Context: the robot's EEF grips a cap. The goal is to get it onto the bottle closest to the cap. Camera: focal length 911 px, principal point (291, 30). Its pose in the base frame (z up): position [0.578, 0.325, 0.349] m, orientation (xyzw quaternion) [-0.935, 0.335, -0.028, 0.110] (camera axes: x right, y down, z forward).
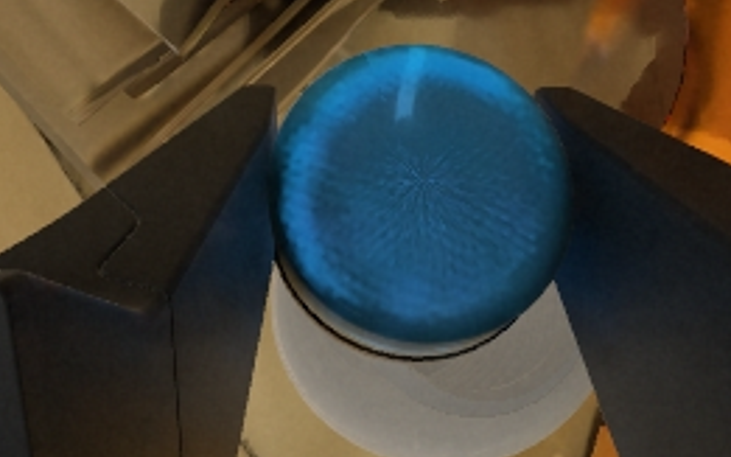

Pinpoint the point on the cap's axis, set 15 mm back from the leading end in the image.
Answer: (422, 182)
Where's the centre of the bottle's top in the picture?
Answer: (483, 295)
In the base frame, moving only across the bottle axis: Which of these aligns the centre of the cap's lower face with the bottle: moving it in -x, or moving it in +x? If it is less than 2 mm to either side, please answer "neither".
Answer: +x
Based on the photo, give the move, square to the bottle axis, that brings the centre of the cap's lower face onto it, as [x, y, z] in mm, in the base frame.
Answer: [2.8, -14.3, 0.0]
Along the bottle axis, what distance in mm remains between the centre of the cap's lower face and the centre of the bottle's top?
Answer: Unclear when looking along the axis: roughly 9 to 22 mm. A look from the side would settle it.
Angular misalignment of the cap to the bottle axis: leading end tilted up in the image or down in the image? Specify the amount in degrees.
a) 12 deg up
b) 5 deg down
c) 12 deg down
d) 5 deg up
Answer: c
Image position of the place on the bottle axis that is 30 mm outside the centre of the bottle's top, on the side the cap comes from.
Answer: (540, 312)
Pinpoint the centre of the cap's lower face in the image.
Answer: (405, 218)
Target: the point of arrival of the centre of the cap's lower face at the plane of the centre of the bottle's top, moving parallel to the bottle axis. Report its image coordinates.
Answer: (394, 221)
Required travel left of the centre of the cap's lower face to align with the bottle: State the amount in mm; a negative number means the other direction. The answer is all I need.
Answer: -11.2
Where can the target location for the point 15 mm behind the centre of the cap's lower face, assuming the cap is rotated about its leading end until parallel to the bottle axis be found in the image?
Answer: (420, 214)
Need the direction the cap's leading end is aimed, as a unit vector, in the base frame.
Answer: [-0.15, -0.15, -0.98]
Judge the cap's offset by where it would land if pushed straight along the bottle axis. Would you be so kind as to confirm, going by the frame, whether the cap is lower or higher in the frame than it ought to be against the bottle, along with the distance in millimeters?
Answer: Higher, 9.3 mm
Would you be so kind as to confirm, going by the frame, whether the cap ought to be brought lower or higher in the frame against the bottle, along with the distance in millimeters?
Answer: Lower, 9.3 mm
